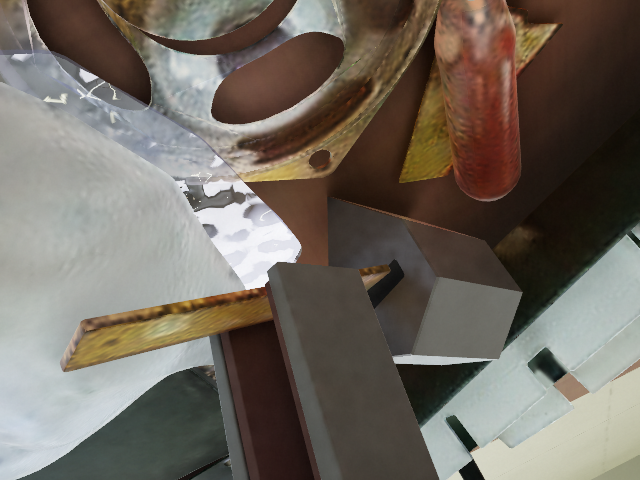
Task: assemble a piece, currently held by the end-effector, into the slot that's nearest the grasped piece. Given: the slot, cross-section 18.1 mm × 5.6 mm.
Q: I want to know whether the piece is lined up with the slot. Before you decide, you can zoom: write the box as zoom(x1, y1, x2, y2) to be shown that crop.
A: zoom(190, 120, 470, 400)
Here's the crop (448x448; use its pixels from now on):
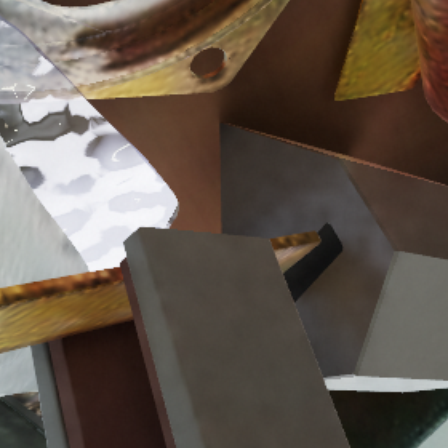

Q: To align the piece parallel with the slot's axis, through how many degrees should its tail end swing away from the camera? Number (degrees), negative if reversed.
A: 9

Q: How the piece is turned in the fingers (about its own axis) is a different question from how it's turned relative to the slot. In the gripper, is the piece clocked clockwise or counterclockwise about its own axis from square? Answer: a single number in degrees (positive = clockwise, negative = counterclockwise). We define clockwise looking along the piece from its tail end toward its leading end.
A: -2

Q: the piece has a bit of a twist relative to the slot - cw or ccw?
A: cw

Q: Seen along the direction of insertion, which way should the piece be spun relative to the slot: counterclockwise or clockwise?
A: It should be spun counterclockwise.

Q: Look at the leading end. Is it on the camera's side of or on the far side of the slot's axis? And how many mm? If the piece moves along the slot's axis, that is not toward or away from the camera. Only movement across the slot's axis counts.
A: Far side, 0.5 mm
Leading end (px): [292, 258]
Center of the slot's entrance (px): [300, 274]
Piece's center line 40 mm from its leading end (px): [84, 305]
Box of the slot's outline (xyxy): [259, 220, 344, 325]
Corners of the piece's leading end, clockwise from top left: [260, 275], [319, 228], [326, 240], [266, 287]
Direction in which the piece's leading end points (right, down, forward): [0.68, -0.09, 0.72]
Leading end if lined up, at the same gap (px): [292, 273]
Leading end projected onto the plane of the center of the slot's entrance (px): [299, 259]
